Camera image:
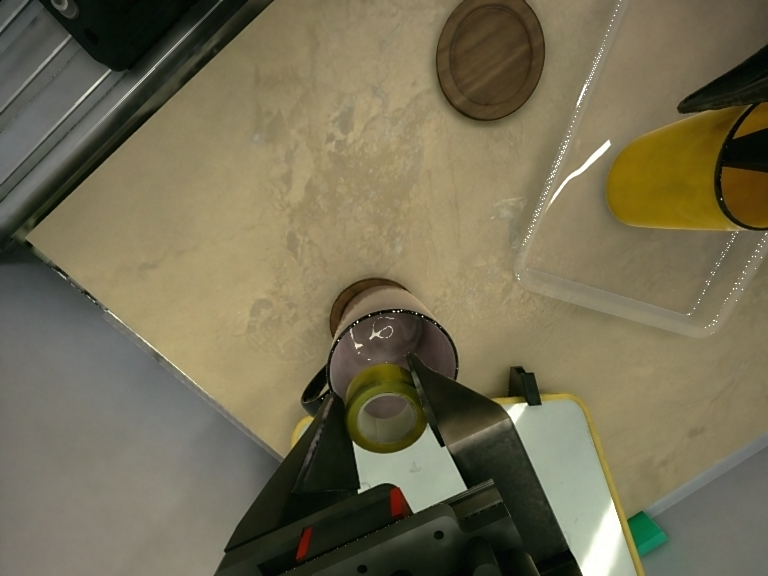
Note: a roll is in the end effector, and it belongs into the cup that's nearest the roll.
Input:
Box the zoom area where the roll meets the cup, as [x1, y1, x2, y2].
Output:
[190, 220, 480, 510]
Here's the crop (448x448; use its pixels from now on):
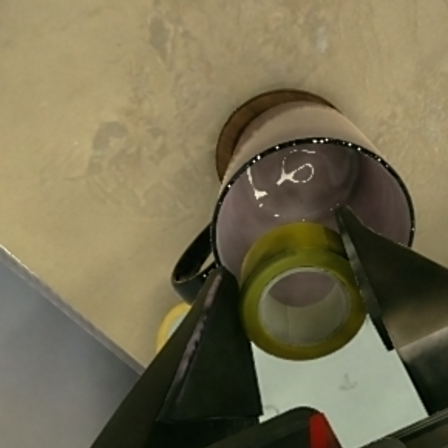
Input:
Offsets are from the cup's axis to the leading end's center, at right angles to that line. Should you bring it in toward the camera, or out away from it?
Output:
In toward the camera
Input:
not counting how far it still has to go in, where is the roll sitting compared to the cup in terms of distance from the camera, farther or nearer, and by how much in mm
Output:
farther, 5.6 mm
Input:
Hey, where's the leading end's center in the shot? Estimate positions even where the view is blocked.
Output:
x=300, y=275
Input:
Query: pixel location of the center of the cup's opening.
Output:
x=314, y=234
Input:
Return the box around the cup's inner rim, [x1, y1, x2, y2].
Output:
[217, 143, 409, 316]
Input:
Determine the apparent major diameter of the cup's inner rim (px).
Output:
193 px
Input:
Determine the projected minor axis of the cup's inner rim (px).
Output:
170 px
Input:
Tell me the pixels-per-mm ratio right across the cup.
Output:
2.3
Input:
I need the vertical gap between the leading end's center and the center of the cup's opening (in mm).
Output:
18.3 mm
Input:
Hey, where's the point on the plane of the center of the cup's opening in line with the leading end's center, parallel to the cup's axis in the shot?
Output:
x=297, y=248
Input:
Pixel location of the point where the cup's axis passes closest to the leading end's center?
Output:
x=320, y=259
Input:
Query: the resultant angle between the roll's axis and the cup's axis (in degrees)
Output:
0 deg
